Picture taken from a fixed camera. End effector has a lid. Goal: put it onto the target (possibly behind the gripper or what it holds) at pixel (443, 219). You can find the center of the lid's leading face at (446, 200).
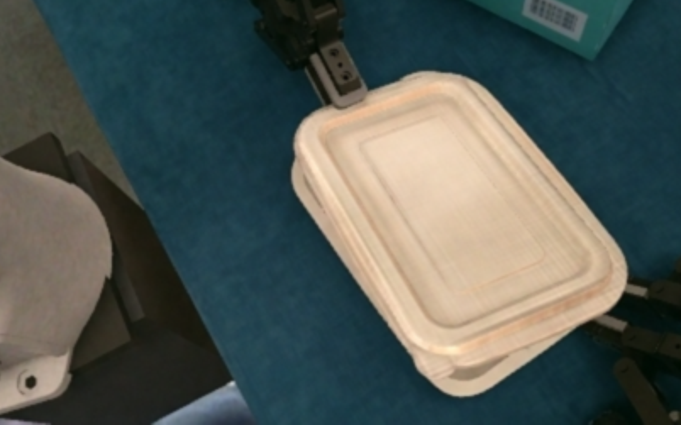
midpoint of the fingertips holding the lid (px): (345, 97)
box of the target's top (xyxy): [292, 73, 614, 392]
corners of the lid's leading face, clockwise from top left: (275, 125), (462, 64), (656, 293), (424, 391)
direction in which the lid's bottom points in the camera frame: [0.05, 0.66, 0.75]
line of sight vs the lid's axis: 39°
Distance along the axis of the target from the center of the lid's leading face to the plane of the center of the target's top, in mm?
Can't tell exactly from this far: probably 3 to 52 mm. A closer look would help.
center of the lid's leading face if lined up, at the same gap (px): (444, 200)
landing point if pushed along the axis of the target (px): (445, 219)
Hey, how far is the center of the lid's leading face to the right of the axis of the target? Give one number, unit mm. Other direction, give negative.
1.3
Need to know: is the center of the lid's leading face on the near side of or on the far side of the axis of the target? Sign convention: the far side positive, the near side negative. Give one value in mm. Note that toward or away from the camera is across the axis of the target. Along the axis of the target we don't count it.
-0.1
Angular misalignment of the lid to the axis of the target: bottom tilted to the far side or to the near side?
near side
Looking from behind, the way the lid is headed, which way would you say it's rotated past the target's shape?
Clockwise.
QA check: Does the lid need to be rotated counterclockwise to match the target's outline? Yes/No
Yes
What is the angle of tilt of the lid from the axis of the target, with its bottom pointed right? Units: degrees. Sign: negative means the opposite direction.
-4
